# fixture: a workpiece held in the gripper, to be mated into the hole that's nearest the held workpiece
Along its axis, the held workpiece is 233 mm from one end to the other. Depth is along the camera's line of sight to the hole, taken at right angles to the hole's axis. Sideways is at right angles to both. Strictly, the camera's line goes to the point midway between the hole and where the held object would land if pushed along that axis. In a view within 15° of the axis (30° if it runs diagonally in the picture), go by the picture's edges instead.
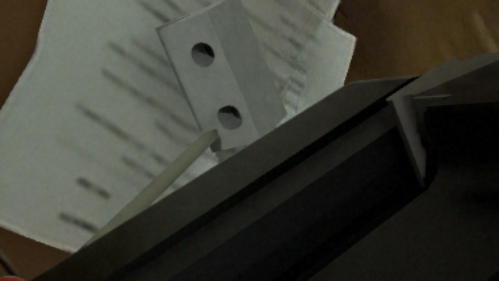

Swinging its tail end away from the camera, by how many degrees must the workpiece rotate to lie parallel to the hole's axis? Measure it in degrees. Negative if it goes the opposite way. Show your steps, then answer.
If it were straight, the workpiece would be seen about 35° from end-on
It's seen about 34° from end-on
Its tail end leans 35 - 34 = 1° toward the camera, so its leading end points away from the camera
Final answer: 1

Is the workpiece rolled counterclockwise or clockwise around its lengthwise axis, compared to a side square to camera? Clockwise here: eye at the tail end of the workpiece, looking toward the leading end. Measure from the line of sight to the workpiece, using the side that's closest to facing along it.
Clockwise

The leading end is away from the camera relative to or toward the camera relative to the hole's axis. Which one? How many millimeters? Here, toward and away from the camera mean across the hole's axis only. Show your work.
Leading end at (216, 130), hole at (229, 117)
Gap along the axis ≈ 7.2 mm
Pushed straight in, it lands at (223, 123)
Its miss has a component of 8.5 px away from the camera
Scale that way ≈ 1.96 px/mm
Offset = 8.5 / 1.96 = 4.3 mm
Final answer: 4.3 mm away

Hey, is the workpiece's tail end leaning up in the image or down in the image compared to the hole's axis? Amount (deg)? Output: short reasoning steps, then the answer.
Leading end at (216, 130)
50 mm back along its center line: (160, 184)
If it were straight, that would be at (157, 183)
The difference has a component of 2.7 px down in the image
At about 2.8 px/mm, that's 2.7 / 2.8 = 1.0 mm
Its tail end leans asin(1.0 / 50) = 1° that way, so its leading end points up in the image
Final answer: 1 deg down

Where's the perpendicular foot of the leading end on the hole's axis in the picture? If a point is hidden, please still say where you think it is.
(222, 124)
